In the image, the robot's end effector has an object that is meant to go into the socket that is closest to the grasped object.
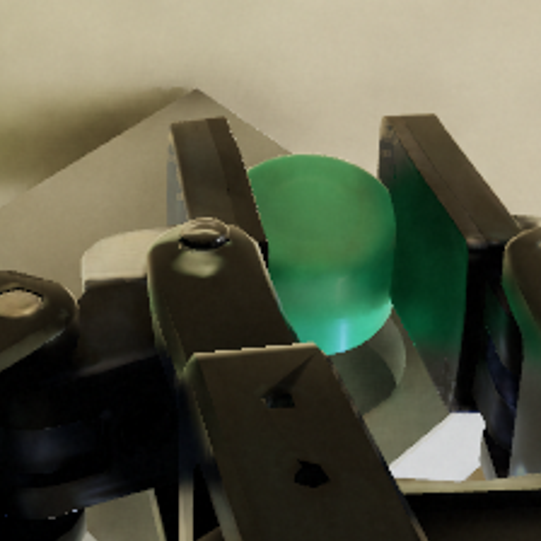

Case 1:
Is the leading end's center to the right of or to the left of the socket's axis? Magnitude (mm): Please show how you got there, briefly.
Leading end at (303, 289), socket at (313, 348)
Gap along the axis ≈ 6.9 mm
Pushed straight in, it lands at (300, 322)
Its miss has a component of 14.6 px to the left
Scale that way ≈ 7.51 px/mm
Offset = 14.6 / 7.51 = 1.9 mm
So: 1.9 mm left
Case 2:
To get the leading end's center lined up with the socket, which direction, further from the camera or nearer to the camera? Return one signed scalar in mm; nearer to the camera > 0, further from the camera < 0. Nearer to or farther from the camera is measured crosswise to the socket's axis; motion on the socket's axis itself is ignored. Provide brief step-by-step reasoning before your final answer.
Leading end at (303, 289), socket at (313, 348)
Gap along the axis ≈ 6.9 mm
Pushed straight in, it lands at (300, 322)
Its miss has a component of 24.8 px further from the camera
Scale that way ≈ 5.76 px/mm
Offset = 24.8 / 5.76 = 4.3 mm
So: 4.3
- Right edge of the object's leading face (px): (393, 297)
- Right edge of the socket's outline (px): (405, 358)
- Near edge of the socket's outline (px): (307, 423)
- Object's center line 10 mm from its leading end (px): (306, 237)
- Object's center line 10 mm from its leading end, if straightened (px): (306, 238)
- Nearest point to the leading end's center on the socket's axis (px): (316, 315)
